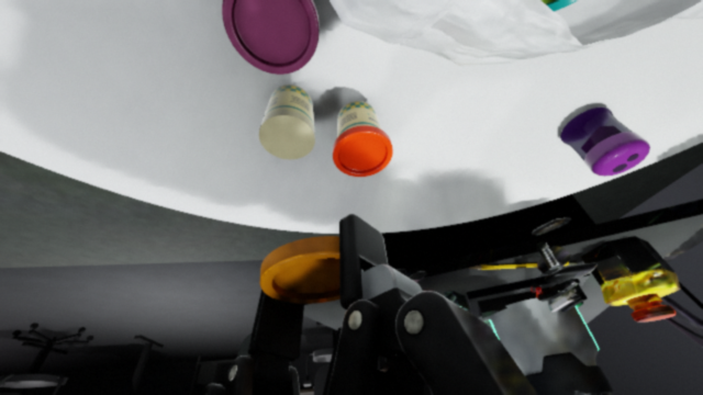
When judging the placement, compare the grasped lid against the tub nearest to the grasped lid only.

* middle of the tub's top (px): (287, 139)
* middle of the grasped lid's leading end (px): (320, 267)
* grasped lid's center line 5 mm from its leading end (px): (320, 277)
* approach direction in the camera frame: [-0.08, -0.77, 0.63]
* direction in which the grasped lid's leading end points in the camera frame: [-0.14, -0.75, 0.65]
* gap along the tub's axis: 117 mm
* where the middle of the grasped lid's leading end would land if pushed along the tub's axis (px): (319, 117)
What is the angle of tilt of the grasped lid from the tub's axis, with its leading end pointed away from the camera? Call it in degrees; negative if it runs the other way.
2.0
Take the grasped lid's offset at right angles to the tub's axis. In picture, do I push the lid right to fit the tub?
No
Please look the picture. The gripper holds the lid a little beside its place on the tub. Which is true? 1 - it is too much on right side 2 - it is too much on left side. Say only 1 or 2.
1
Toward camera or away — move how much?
23 mm away from the camera.
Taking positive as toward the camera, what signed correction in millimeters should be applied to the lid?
-23 mm
